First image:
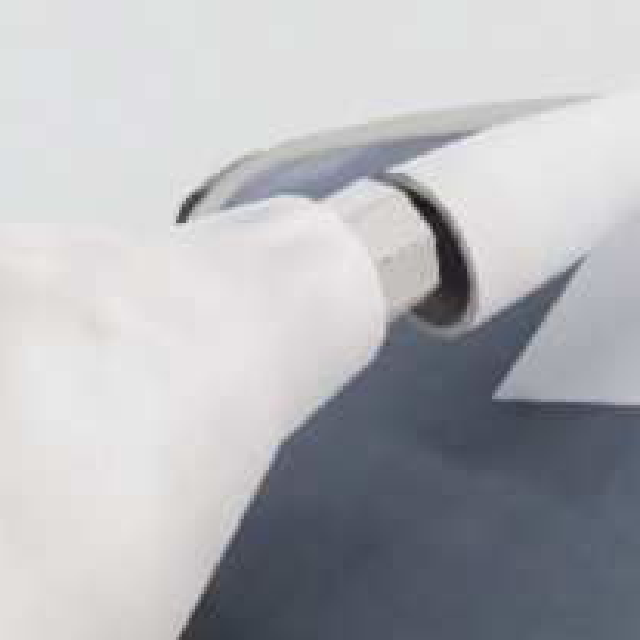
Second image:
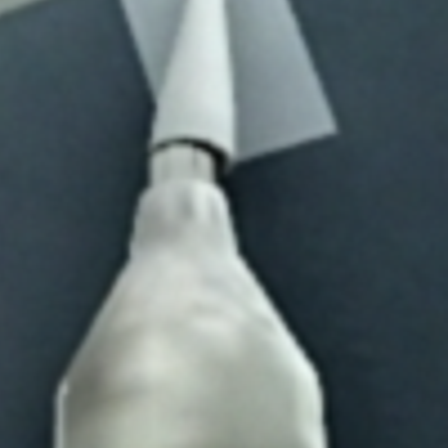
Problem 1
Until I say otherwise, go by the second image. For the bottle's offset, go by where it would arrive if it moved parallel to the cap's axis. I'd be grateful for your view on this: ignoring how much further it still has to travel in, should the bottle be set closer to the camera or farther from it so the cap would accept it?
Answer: farther
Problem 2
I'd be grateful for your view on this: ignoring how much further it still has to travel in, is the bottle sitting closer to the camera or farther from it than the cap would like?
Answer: closer
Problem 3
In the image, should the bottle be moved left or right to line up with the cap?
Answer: Right
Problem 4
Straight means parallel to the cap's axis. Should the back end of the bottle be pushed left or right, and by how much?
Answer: Left, 6.1°
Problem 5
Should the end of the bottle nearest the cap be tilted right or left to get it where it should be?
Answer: right
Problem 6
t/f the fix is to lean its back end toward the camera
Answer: false
